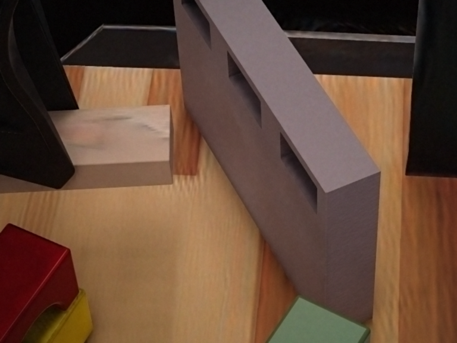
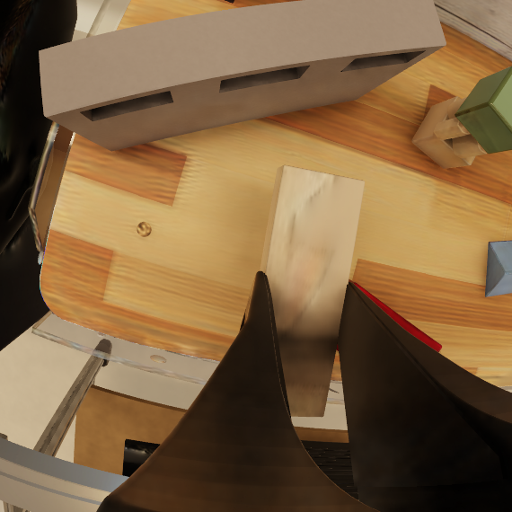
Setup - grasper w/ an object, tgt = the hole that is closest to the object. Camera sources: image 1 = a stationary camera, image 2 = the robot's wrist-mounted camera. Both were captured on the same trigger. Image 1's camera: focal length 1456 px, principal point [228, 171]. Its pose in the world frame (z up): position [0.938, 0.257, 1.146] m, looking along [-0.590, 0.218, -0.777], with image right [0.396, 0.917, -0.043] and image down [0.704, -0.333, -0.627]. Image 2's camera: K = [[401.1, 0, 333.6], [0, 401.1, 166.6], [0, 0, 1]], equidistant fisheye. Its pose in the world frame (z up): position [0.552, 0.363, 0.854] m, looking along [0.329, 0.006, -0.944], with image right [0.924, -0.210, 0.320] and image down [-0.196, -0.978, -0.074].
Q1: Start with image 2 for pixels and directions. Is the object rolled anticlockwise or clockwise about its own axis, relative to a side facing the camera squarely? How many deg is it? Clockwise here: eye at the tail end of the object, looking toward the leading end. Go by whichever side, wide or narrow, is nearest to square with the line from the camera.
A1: 14 degrees clockwise
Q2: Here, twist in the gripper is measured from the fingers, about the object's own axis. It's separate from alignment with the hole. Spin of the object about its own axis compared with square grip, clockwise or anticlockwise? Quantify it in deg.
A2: 1 degree clockwise
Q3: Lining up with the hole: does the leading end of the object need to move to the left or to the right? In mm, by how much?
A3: 11.9 mm left
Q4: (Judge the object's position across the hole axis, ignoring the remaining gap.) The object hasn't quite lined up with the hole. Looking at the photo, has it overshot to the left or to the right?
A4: It has overshot to the right.
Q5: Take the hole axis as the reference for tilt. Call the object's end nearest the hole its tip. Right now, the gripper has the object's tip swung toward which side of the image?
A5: Right
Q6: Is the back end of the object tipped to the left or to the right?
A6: left
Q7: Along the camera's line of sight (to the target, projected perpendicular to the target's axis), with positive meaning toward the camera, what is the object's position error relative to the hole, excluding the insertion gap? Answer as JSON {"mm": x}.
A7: {"mm": -3.6}
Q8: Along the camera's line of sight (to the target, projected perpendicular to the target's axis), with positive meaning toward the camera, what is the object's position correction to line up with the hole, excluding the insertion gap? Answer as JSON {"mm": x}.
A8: {"mm": 3.6}
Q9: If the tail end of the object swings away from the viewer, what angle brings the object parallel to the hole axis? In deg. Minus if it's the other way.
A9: 5
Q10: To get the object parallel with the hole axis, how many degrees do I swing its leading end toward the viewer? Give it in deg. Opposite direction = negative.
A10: 5
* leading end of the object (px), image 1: [171, 144]
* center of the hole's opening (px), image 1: [244, 89]
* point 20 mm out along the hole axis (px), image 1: [198, 106]
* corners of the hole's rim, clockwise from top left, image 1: [226, 49], [260, 101], [261, 129], [228, 78]
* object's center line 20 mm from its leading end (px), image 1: [119, 146]
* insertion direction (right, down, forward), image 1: [0.91, -0.35, 0.23]
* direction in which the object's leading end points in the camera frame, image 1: [1.00, -0.05, -0.04]
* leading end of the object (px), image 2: [320, 173]
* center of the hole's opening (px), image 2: [263, 79]
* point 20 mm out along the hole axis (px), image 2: [275, 134]
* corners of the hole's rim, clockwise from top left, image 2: [221, 80], [310, 64], [299, 78], [218, 93]
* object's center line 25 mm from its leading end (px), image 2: [308, 244]
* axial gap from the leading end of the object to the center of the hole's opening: 36.6 mm
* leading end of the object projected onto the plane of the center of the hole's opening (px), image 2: [296, 73]
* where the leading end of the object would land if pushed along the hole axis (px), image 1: [258, 111]
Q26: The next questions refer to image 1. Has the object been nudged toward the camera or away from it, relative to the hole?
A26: Toward it
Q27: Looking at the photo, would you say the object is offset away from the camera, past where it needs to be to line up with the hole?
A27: No
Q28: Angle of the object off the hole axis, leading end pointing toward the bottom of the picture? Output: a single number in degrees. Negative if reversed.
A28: 18
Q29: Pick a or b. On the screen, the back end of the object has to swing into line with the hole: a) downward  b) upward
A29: a
